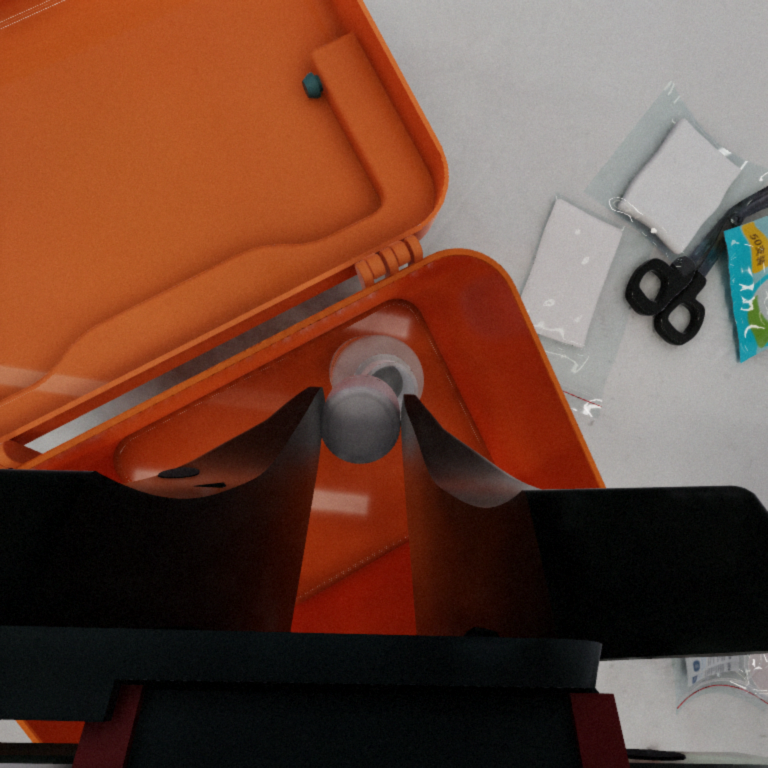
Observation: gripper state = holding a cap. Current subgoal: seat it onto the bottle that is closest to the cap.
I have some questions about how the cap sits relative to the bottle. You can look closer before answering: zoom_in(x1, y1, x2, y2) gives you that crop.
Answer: zoom_in(250, 300, 480, 530)
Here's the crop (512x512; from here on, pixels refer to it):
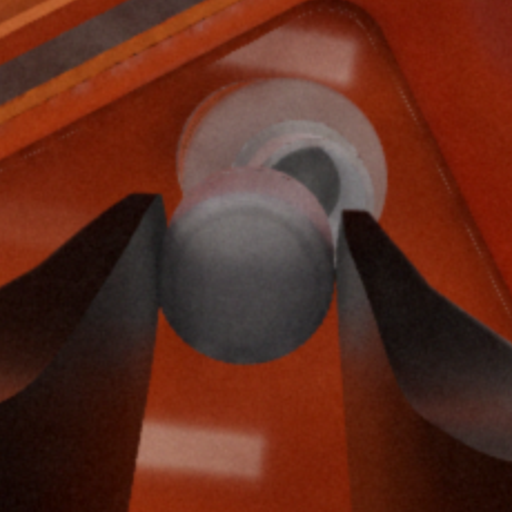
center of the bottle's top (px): [313, 201]
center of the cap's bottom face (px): [250, 247]
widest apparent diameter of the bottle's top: 127 px
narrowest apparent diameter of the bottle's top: 122 px
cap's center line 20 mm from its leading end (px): [244, 281]
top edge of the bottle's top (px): [313, 137]
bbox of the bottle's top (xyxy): [250, 138, 374, 263]
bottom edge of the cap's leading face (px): [250, 326]
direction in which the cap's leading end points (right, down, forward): [-0.01, -0.19, 0.98]
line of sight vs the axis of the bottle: 11 degrees
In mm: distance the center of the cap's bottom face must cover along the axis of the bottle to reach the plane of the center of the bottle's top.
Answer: Hard to tell when looking along the axis: roughly 1 to 20 mm. A look from the side would help.
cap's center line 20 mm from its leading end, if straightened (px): [262, 269]
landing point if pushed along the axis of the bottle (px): [244, 237]
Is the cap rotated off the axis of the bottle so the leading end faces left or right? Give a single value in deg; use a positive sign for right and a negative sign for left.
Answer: 8
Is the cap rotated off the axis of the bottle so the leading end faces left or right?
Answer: right
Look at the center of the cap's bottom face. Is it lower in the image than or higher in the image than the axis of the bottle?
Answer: lower
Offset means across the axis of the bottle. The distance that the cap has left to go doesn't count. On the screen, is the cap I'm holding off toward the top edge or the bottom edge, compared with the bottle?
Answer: bottom
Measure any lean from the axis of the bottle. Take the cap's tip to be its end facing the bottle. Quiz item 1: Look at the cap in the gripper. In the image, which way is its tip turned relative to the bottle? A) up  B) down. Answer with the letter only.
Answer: A
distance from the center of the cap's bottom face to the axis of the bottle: 14.1 mm
